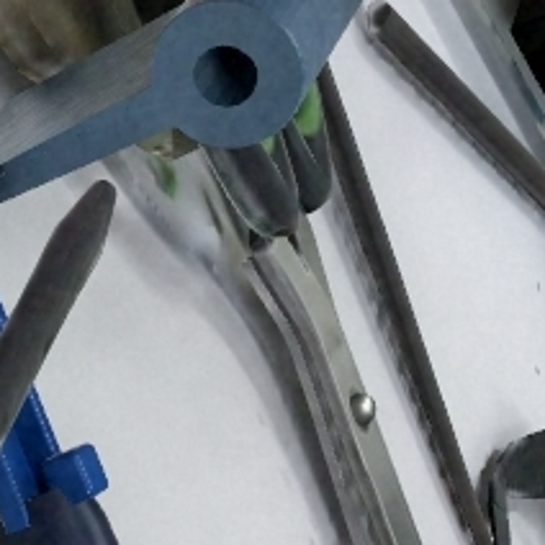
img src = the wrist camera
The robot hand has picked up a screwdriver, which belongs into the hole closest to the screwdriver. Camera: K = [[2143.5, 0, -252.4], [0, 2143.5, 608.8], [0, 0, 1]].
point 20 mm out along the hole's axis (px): [181, 140]
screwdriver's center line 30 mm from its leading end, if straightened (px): [24, 302]
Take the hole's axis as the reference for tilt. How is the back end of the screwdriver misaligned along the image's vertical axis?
Tilted down
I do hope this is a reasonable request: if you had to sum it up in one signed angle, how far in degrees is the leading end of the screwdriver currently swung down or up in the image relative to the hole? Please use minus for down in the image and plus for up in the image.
+4.5°
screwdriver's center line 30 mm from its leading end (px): [30, 321]
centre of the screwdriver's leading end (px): [104, 190]
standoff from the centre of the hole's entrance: 20.6 mm
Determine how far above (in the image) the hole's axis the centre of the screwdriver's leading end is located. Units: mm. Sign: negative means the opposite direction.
-8.3
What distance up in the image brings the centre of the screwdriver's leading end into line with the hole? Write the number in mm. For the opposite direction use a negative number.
+8.3
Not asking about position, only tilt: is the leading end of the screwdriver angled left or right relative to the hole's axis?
left
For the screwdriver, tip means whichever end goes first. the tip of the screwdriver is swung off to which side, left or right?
left
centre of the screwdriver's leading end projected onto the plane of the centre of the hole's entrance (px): [152, 124]
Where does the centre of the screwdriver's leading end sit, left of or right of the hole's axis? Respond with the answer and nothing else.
left
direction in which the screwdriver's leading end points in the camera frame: [0.39, -0.63, 0.67]
